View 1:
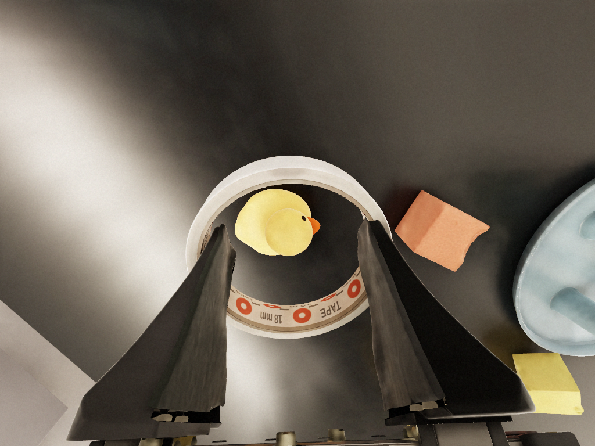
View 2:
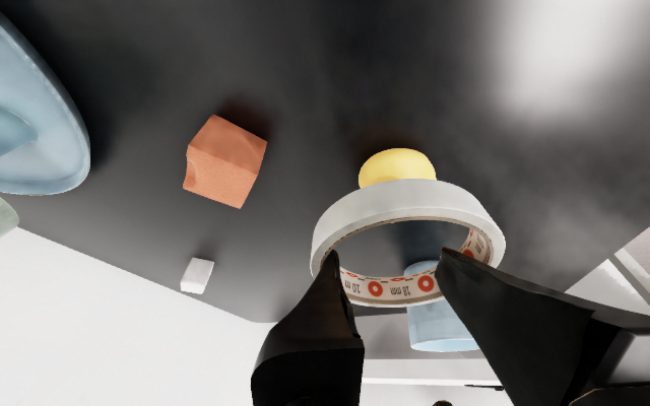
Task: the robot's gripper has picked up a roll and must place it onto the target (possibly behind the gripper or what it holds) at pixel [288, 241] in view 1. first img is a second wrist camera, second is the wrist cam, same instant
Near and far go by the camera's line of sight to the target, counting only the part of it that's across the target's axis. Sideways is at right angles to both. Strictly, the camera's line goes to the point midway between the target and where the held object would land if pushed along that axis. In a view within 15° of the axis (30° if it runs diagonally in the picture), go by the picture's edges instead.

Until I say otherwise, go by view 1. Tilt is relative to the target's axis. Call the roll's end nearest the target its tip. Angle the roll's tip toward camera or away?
away
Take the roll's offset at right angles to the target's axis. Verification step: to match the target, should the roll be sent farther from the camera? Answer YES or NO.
YES
